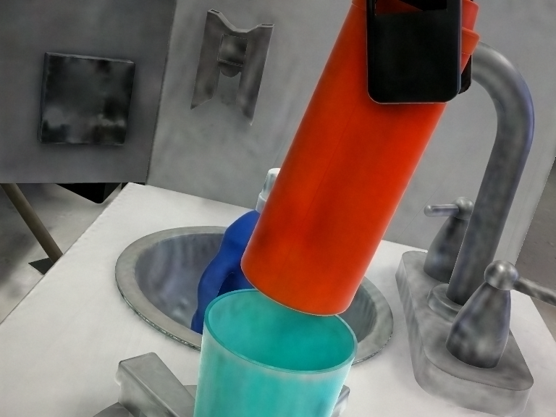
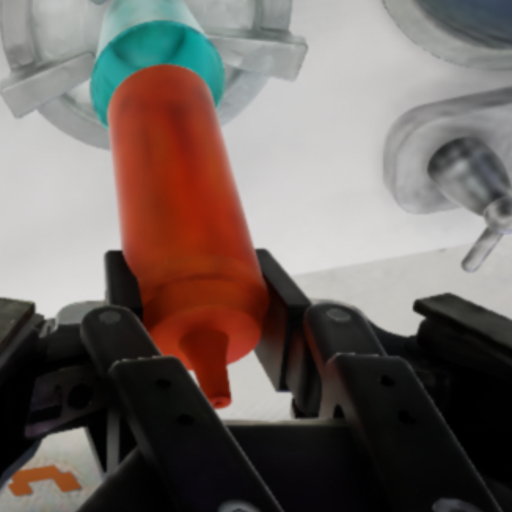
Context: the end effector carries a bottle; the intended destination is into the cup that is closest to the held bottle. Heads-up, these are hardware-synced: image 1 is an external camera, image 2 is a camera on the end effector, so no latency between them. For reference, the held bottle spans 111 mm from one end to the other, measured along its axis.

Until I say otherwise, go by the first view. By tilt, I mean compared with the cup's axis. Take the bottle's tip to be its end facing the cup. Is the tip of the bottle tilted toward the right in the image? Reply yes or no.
no
